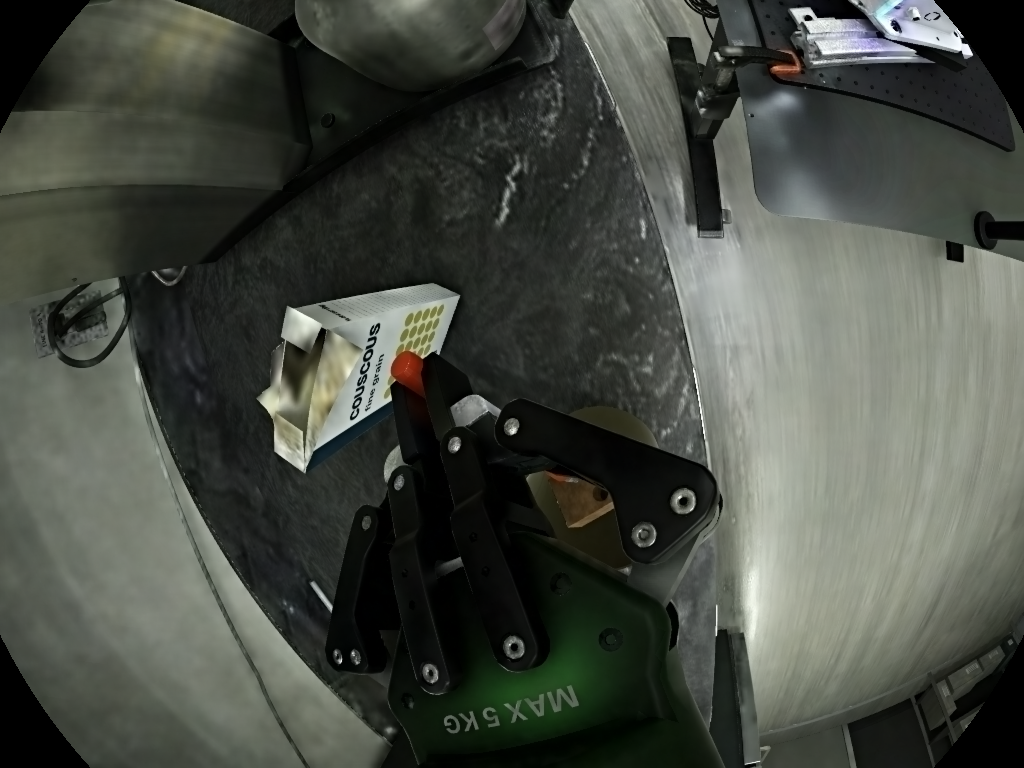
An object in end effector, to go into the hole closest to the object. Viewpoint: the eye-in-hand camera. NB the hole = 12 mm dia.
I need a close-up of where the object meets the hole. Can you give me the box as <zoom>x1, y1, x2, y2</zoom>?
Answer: <zoom>550, 430, 650, 530</zoom>
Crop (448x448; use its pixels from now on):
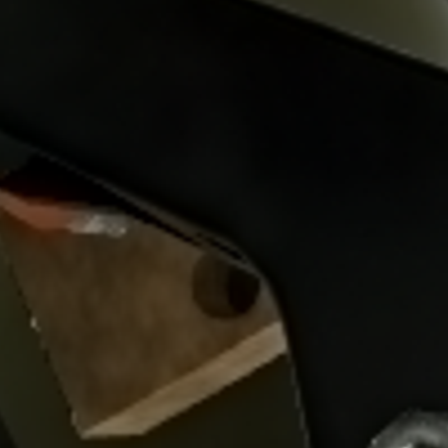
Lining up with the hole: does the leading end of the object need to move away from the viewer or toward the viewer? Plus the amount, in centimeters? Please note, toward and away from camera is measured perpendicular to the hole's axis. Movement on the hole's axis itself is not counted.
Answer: 0.22 cm toward
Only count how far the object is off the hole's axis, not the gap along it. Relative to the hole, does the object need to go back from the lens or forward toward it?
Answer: Forward toward the lens, 2.2 mm.
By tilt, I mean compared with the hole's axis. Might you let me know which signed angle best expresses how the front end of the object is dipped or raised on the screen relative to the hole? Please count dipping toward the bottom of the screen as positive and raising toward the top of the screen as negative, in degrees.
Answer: +11°
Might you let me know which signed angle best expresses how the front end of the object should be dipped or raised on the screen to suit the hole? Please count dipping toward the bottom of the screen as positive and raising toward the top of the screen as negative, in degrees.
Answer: -11°
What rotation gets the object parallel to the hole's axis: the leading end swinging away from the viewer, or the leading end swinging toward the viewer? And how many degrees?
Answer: Can't tell exactly from this view: somewhere between 27° toward and 3° away. A closer look or another angle would help.
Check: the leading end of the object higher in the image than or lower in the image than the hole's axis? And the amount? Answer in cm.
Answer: 0.53 cm higher
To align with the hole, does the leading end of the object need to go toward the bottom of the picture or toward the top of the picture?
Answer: down
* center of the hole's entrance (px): (225, 281)
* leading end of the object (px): (128, 232)
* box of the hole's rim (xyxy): [191, 243, 261, 320]
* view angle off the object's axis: 30°
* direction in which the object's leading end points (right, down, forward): [0.55, 0.46, 0.69]
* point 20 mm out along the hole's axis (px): (165, 275)
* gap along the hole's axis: 2.86 cm
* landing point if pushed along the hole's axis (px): (218, 246)
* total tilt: 11°
